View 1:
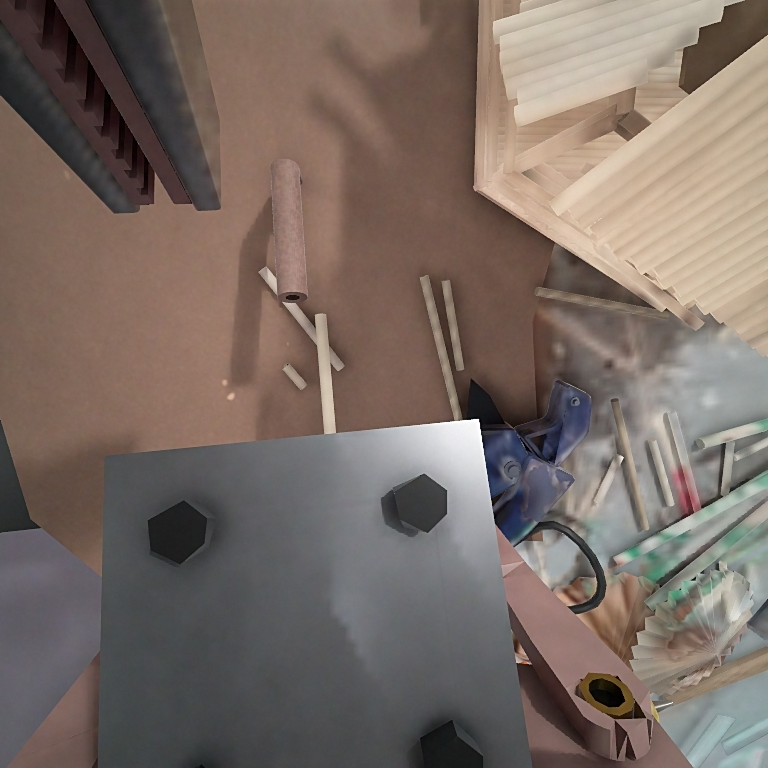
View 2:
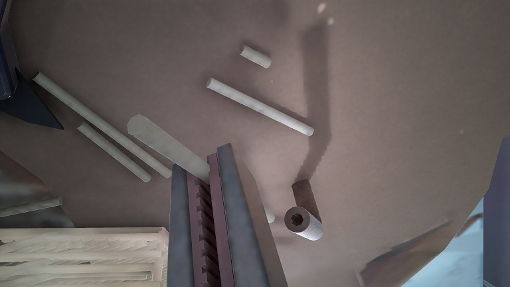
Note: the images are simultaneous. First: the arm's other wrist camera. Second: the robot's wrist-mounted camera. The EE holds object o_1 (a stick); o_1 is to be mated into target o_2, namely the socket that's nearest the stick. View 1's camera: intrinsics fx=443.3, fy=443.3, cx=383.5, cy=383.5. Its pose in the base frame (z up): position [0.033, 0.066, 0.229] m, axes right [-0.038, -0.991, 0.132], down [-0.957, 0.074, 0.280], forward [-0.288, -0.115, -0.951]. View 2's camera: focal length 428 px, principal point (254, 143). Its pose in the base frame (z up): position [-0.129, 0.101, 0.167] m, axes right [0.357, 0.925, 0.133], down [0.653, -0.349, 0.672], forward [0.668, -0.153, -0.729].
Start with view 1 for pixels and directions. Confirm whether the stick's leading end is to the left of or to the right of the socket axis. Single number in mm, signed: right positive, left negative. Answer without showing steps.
9.8
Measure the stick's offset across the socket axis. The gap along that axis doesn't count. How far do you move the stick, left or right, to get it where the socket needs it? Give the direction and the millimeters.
9.8 mm left
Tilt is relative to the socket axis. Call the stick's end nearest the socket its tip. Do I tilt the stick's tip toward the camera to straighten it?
No.
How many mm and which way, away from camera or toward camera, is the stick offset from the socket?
2.9 mm away from the camera.
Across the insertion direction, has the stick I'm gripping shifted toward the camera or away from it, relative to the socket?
It has shifted away from the camera.
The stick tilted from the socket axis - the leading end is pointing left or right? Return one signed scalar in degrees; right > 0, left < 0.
-1
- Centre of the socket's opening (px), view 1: (292, 297)
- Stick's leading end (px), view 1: (320, 315)
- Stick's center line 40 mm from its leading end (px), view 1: (329, 421)
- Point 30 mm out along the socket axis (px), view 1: (297, 376)
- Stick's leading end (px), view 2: (269, 217)
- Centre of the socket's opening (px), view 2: (297, 219)
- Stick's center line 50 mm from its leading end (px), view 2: (229, 189)
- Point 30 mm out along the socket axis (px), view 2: (283, 210)
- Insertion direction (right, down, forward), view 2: [0.26, 0.27, 0.93]
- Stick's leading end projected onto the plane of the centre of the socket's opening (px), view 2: (273, 219)
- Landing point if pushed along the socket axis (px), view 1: (319, 299)
